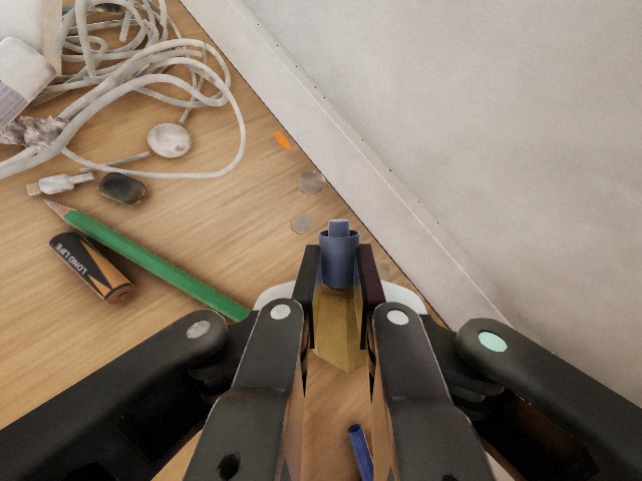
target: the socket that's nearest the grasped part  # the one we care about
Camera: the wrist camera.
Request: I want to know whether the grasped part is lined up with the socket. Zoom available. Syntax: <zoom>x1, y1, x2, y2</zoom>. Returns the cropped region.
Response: <zoom>250, 170, 410, 330</zoom>
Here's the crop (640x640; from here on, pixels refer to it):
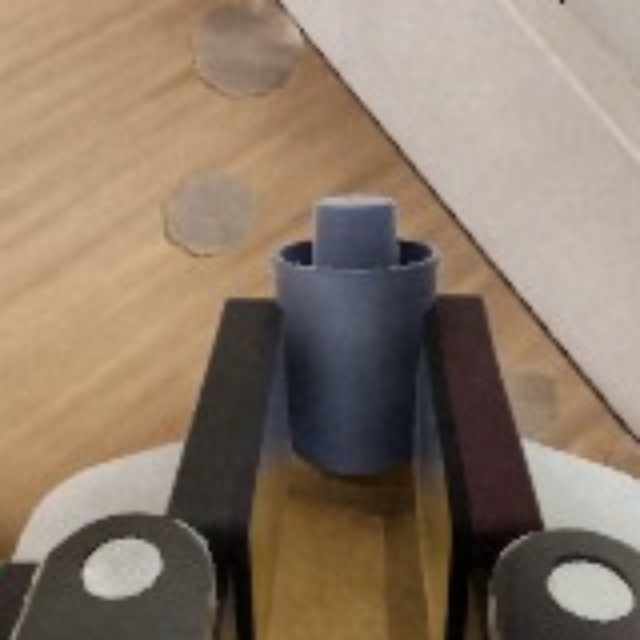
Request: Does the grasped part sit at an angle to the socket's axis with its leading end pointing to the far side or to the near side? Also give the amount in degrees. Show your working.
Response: If it were straight, the grasped part would be seen about 64° from end-on
It's seen about 66° from end-on
Its back end leans 66 - 64 = 2° to the far side, so its leading end points to the near side
=> 2° to the near side
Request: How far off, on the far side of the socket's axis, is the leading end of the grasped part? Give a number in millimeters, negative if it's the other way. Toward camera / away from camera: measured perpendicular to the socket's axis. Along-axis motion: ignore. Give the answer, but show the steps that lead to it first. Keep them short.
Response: Leading end at (356, 446), socket at (387, 443)
Gap along the axis ≈ 7.2 mm
Pushed straight in, it lands at (358, 502)
Its miss has a component of 58.1 px to the near side
Scale that way ≈ 3.81 px/mm
Offset = 58.1 / 3.81 = 15.2 mm
=> -15.2
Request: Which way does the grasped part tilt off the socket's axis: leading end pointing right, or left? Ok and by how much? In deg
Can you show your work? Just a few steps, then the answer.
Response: Leading end at (356, 446)
20 mm back along its center line: (354, 275)
If it were straight, that would be at (350, 276)
The difference has a component of 4.9 px right
At about 9.19 px/mm, that's 4.9 / 9.19 = 0.5 mm
Its back end leans asin(0.5 / 20) = 1° that way, so its leading end points left
=> 1° left
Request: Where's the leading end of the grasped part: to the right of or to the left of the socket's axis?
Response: Left
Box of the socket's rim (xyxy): [299, 408, 477, 487]
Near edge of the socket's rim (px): (390, 487)
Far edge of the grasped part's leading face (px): (356, 420)
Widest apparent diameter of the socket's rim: 178 px
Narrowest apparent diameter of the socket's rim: 79 px
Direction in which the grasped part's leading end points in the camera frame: [0.03, 0.97, 0.24]
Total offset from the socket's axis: 15.7 mm
